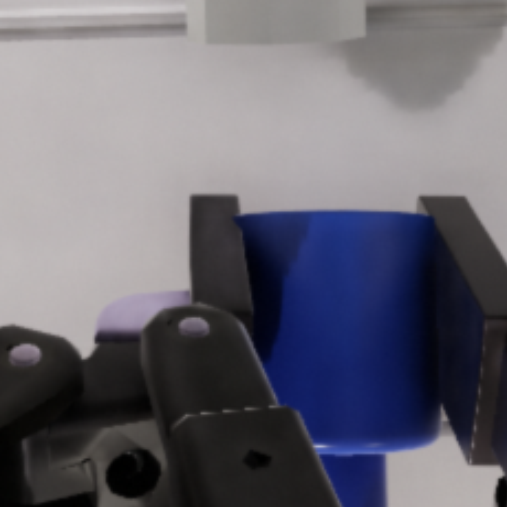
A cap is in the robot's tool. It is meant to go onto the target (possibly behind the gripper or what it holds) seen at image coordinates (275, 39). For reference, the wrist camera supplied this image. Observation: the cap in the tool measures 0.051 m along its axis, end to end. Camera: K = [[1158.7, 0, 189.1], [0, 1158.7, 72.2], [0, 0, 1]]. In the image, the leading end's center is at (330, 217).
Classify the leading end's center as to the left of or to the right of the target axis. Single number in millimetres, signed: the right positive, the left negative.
+7

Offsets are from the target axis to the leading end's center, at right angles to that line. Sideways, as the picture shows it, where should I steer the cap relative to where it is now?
Further left

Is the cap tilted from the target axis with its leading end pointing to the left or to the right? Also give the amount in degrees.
0°

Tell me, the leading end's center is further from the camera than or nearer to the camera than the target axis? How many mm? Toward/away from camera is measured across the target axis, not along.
Can't tell exactly from this view: probably between 10 mm nearer and 11 mm further. A closer look or another angle would help.

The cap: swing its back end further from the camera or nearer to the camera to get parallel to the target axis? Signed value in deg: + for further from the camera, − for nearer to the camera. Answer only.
+16

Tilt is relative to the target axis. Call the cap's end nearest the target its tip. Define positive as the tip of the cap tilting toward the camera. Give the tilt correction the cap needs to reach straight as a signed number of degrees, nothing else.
16

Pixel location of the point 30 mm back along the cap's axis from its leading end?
(334, 432)

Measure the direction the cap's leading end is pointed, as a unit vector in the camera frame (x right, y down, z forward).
[0.00, -0.98, 0.19]

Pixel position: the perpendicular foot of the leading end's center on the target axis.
(280, 222)

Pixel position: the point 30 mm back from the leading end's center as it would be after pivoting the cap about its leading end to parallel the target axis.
(334, 417)

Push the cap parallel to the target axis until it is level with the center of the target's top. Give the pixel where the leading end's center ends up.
(326, 36)
